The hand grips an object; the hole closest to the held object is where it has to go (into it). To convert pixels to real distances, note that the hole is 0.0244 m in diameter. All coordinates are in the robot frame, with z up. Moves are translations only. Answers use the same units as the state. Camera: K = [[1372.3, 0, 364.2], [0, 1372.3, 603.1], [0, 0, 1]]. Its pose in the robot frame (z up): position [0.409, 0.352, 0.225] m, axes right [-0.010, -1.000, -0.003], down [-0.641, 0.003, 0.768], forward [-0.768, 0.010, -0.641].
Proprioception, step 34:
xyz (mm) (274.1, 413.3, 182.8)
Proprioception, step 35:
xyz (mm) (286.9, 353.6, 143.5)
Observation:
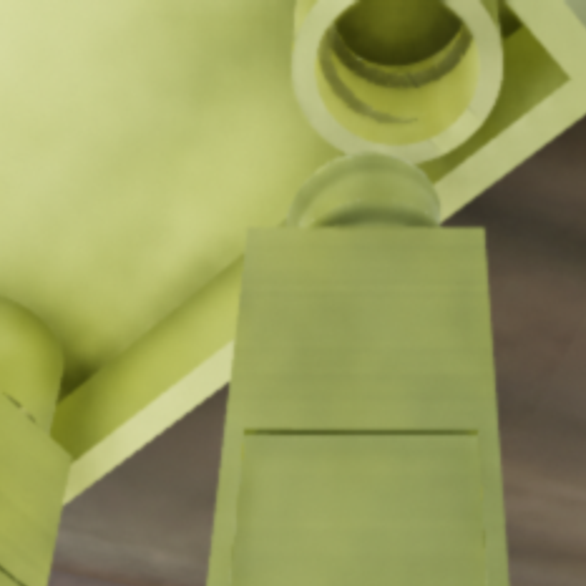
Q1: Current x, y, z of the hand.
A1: (286.9, 353.6, 143.5)
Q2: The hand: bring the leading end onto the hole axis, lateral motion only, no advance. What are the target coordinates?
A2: (296.0, 349.4, 143.5)
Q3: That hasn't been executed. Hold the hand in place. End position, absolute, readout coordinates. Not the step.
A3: (286.9, 353.6, 143.5)
